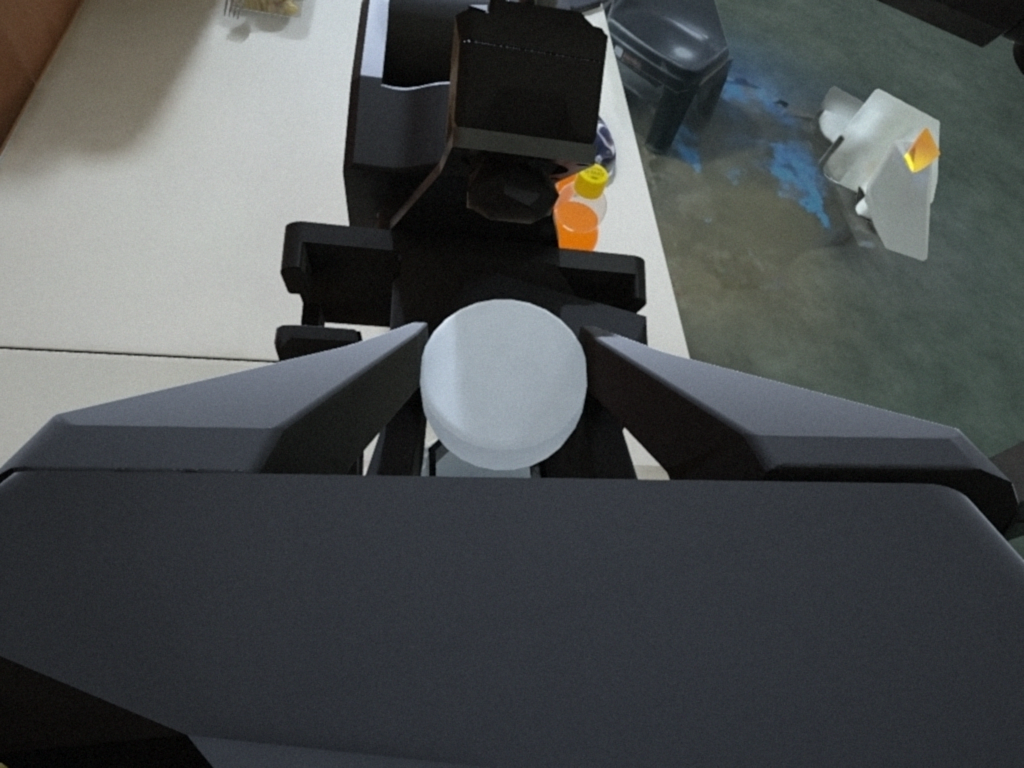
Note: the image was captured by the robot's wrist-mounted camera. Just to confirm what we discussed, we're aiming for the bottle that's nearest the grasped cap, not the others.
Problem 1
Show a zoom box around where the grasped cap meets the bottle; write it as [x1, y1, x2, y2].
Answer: [270, 220, 660, 610]
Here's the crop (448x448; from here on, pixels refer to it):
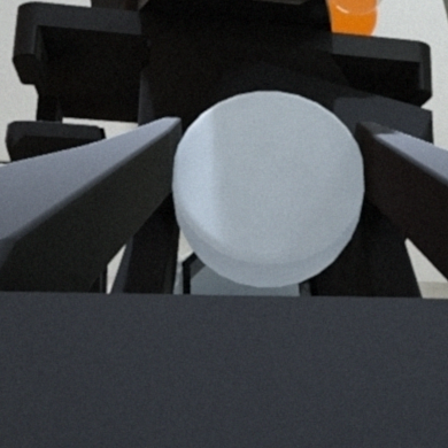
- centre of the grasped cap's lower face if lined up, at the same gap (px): (261, 261)

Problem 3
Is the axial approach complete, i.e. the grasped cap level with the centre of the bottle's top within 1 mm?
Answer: no

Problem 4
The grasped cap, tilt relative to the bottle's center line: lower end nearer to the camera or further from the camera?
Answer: further

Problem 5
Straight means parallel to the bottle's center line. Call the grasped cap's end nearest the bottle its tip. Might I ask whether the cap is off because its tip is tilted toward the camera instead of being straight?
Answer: No

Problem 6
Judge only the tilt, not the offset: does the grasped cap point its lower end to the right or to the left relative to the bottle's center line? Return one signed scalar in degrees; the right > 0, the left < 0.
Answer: 6.5

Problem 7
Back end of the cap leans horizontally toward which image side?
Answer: Left

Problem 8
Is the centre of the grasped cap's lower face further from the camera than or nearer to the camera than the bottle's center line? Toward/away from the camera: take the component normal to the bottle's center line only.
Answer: further
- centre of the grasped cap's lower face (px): (267, 202)
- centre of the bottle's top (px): (251, 287)
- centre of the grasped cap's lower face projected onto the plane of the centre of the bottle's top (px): (257, 230)
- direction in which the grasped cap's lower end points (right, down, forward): [-0.04, 0.43, 0.90]
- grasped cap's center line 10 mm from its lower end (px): (268, 175)
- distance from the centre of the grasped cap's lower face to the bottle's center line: 11.1 mm
